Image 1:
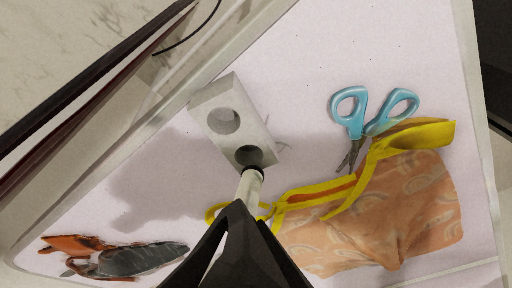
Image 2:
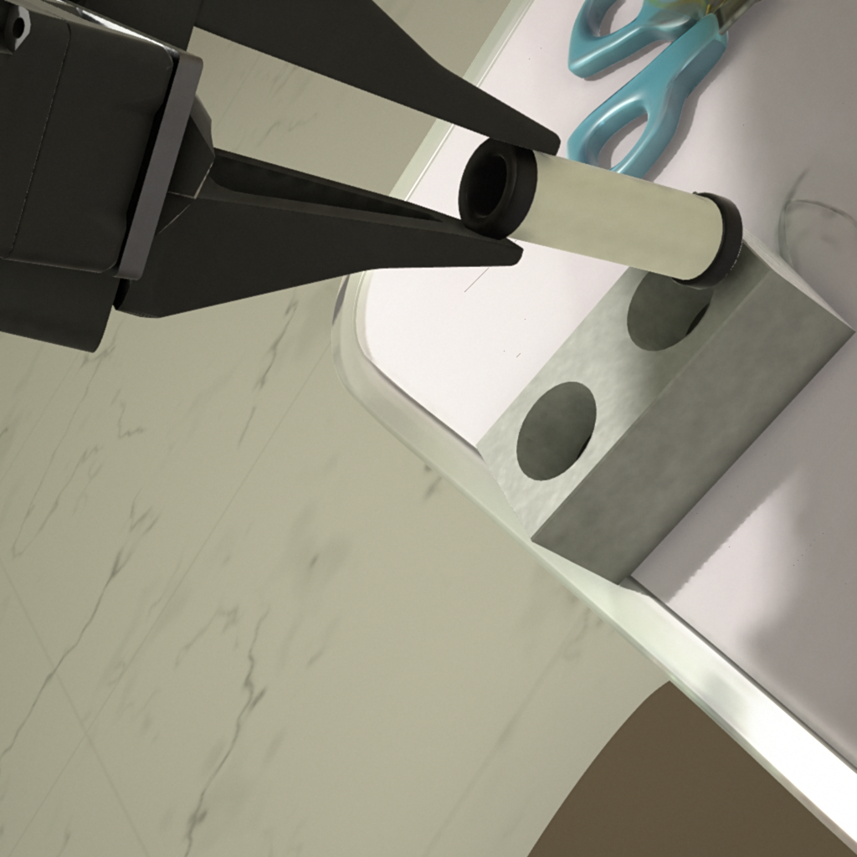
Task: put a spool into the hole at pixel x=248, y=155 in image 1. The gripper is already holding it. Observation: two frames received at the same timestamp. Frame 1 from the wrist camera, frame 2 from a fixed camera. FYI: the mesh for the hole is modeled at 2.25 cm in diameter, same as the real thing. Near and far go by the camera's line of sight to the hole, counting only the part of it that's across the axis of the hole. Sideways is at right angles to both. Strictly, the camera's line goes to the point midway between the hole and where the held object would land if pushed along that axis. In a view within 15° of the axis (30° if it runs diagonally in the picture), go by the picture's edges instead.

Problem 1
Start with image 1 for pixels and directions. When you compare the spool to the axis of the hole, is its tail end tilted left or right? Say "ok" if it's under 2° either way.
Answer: left
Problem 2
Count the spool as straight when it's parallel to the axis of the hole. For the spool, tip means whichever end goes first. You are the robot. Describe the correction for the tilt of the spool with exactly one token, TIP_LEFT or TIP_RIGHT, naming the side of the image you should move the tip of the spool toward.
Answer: TIP_LEFT
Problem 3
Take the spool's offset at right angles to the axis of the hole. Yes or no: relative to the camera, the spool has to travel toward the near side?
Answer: Yes
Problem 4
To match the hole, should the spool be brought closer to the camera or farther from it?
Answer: Closer
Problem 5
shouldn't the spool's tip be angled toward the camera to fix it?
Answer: yes
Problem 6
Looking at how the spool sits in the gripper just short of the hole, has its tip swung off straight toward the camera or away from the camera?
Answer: Its tip has swung 11° away from the camera.
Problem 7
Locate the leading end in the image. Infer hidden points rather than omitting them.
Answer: (253, 174)
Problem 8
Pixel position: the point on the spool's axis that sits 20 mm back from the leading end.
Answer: (249, 191)
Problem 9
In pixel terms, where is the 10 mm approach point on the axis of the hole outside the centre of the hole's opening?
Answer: (249, 165)
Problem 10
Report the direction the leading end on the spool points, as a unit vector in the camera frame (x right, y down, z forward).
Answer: [0.12, -0.48, 0.87]
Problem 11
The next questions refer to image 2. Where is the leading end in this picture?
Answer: (710, 243)
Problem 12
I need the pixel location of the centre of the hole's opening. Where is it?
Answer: (669, 300)
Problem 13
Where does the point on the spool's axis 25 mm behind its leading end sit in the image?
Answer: (613, 214)
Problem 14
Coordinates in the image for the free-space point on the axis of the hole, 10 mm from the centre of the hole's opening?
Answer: (638, 278)
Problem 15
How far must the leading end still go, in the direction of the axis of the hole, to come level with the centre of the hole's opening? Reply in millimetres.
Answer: 5 mm
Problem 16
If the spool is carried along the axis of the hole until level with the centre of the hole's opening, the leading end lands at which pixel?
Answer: (727, 255)
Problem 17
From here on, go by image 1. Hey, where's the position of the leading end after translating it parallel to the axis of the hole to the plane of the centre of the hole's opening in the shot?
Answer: (252, 169)
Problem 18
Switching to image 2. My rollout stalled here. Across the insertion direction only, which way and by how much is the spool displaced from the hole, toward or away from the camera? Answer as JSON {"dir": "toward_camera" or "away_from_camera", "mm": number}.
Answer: {"dir": "toward_camera", "mm": 6}
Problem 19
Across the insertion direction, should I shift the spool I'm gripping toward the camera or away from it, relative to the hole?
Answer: I should shift it away from the camera.
